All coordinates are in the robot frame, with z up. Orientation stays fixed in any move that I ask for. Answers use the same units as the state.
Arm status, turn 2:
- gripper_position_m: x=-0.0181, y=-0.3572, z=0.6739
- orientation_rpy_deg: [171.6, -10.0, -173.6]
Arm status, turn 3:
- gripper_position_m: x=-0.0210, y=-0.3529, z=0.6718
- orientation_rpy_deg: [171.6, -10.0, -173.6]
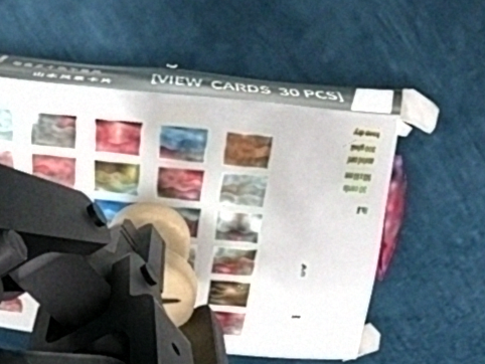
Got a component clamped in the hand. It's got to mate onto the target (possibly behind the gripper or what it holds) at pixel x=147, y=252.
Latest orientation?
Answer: [171.6, -10.0, -173.6]
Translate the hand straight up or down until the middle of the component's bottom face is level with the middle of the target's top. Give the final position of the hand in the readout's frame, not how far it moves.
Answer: x=-0.0210, y=-0.3529, z=0.6652
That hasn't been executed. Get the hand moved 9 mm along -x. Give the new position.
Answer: x=-0.0300, y=-0.3529, z=0.6718
